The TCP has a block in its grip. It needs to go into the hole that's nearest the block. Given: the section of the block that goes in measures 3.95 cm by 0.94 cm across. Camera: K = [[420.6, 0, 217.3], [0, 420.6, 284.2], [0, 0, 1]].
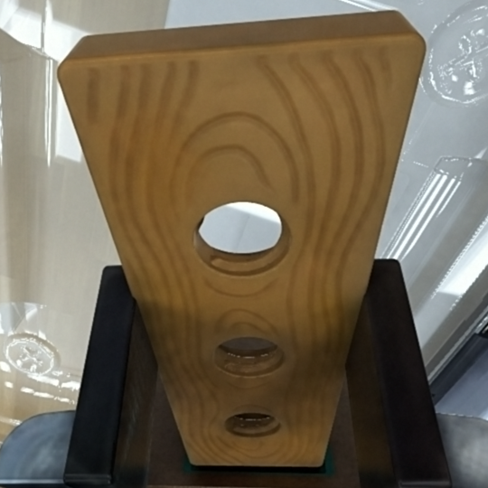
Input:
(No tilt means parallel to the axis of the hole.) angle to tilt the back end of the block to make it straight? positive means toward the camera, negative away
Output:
-10.9°
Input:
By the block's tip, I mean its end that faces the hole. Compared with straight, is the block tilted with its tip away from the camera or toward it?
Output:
It's tilted with its tip away from the camera.
